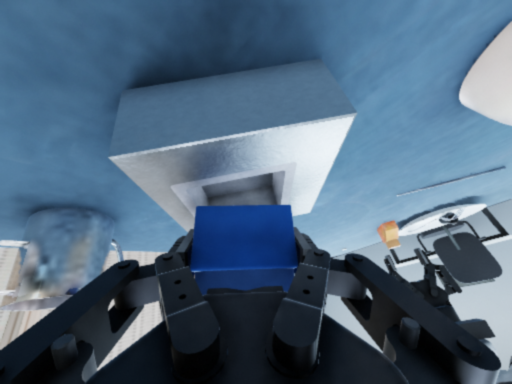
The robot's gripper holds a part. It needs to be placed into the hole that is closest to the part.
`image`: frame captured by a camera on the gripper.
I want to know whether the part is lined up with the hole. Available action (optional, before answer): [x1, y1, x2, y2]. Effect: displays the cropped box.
[170, 160, 340, 330]
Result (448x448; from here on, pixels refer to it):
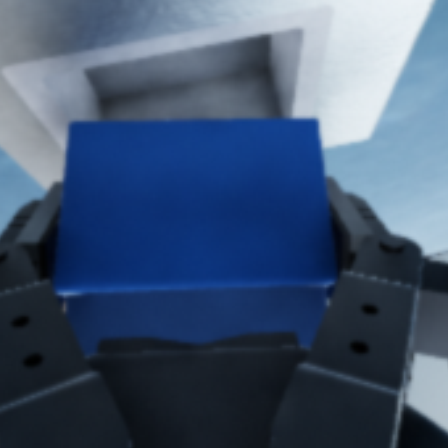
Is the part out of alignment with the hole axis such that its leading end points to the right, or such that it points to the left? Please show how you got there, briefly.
Leading end at (195, 157)
50 mm back along its center line: (197, 341)
If it were straight, that would be at (228, 336)
The difference has a component of 31.0 px to the left
At about 3.88 px/mm, that's 31.0 / 3.88 = 8.0 mm
Its back end leans asin(8.0 / 50) = 9° that way, so its leading end points to the right
Final answer: right
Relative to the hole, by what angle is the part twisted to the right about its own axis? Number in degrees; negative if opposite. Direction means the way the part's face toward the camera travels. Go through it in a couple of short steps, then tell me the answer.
Across its leading end, its midline runs from (89, 160) to (298, 155)
Matched to the hole, that would run from (91, 162) to (299, 152)
So it's rolled about 5° to the right
Final answer: 5
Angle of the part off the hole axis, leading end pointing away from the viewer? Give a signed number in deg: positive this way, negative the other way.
-4
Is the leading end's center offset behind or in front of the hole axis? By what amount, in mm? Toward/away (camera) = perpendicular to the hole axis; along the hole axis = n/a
behind, 13.3 mm
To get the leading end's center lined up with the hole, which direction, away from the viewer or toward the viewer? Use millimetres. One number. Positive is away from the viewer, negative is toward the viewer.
-13.3
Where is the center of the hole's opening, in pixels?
(188, 111)
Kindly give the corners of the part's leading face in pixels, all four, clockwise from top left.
(66, 120), (320, 117), (282, 183), (105, 187)
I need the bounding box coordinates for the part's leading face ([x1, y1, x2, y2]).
[66, 117, 320, 187]
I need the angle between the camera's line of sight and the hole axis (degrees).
63°
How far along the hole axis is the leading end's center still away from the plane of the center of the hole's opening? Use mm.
9.0 mm
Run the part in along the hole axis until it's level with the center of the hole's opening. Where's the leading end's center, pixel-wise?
(190, 131)
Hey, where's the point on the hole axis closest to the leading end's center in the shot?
(193, 139)
